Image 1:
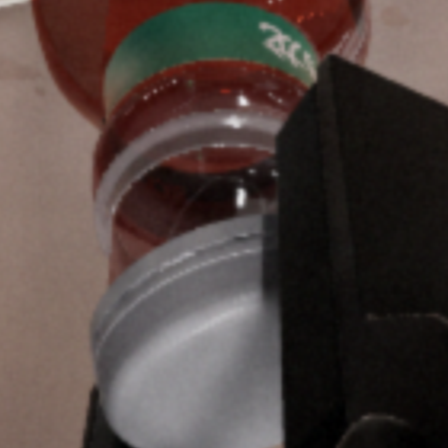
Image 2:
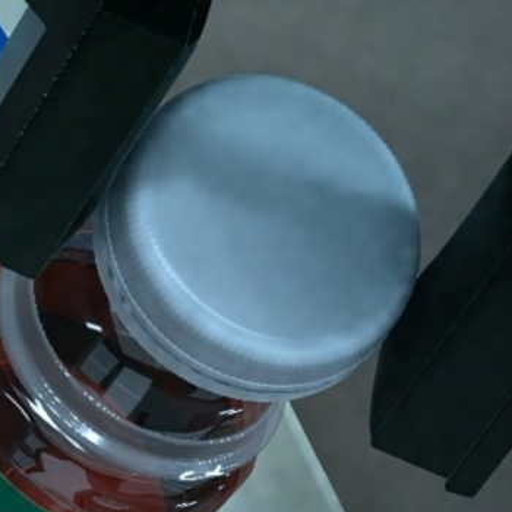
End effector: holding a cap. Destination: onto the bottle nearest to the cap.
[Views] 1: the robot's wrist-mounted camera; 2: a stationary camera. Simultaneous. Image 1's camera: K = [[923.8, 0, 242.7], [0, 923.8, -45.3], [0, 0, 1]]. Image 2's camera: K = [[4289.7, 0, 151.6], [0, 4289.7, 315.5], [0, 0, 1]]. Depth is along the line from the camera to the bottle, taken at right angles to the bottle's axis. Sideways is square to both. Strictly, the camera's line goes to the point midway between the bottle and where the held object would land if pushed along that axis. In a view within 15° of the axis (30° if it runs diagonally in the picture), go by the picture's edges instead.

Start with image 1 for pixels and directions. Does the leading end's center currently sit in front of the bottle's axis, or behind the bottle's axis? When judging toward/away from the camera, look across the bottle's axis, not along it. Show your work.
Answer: Image 1: leading end at (232, 307), bottle at (227, 285)
Image 2: leading end at (244, 250), bottle at (194, 277)
Let g be the gap along the axis, d the offset away from image 1's camera, and s the offset to the right in image 1
s ≈ 0.5 mm
In image 1 it looks 2.9 mm out along the axis: 0.73 g + 0.68 d = 2.9
In image 2 it looks 6.5 mm out along the axis: 0.7 g - 0.54 d - 0.46 s = 6.5
Solving: g = 7.1 mm, d = -3.3 mm
So: In front
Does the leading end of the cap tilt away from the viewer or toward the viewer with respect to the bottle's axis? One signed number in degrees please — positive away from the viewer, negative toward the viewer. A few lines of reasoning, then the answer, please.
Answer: If it were straight, the cap would be seen about 48° from end-on
It's seen about 59° from end-on
Its tail end leans 59 - 48 = 11° away from the viewer, so its leading end points toward the viewer
So: -11
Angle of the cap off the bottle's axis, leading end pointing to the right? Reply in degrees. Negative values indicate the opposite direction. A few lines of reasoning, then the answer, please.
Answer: Leading end at (232, 307)
10 mm back along its center line: (250, 373)
If it were straight, that would be at (237, 367)
The difference has a component of 13.6 px to the right
At about 7.63 px/mm, that's 13.6 / 7.63 = 1.8 mm
Its tail end leans asin(1.8 / 10) = 10° that way, so its leading end points to the left
So: -10
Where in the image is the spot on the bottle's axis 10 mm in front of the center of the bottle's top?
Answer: (231, 341)
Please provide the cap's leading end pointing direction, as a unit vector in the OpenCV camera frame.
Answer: [-0.25, -0.58, 0.77]
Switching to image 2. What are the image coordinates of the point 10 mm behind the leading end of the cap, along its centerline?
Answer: (273, 219)
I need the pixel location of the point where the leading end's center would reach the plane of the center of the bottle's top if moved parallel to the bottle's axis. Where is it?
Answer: (218, 281)
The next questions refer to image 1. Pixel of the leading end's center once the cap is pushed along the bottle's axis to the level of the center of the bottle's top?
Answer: (229, 269)
